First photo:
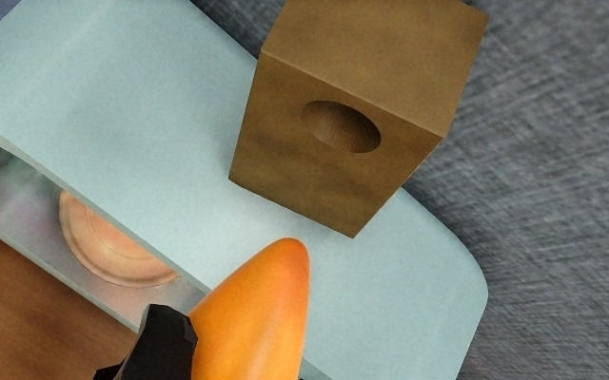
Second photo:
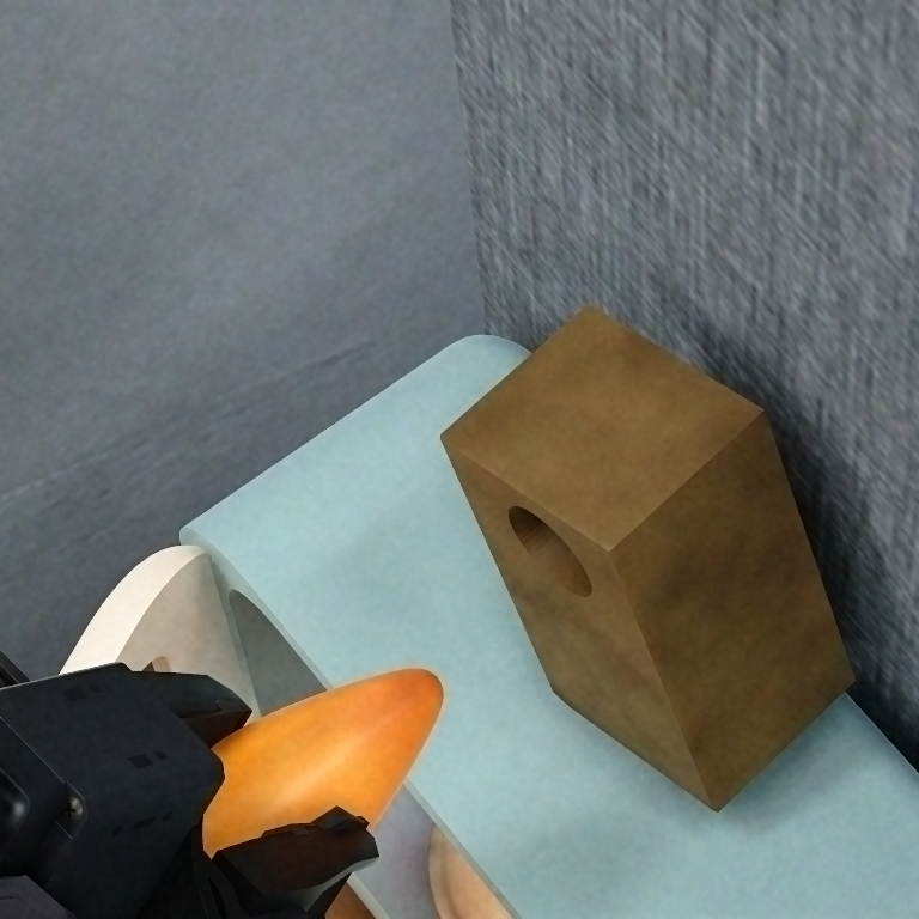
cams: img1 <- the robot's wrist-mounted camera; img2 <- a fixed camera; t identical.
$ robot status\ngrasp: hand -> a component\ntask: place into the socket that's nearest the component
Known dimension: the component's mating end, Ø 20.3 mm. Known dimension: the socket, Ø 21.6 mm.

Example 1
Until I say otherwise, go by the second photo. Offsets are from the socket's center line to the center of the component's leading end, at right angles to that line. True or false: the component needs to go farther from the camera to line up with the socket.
False
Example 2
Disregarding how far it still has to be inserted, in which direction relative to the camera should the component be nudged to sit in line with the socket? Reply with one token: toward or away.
toward
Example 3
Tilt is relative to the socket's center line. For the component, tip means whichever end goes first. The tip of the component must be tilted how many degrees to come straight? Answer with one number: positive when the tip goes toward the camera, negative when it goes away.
-2.8°
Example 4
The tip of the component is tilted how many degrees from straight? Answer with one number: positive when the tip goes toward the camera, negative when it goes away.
+2.8°
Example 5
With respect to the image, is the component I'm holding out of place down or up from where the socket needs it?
down
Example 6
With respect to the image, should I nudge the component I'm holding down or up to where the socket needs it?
up
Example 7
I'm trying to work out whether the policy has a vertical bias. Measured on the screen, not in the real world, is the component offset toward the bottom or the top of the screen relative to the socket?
Bottom
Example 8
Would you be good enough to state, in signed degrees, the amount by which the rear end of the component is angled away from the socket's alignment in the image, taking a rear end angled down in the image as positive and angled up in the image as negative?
-3.0°
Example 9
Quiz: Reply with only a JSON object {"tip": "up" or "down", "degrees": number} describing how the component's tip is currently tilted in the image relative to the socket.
{"tip": "down", "degrees": 3.0}
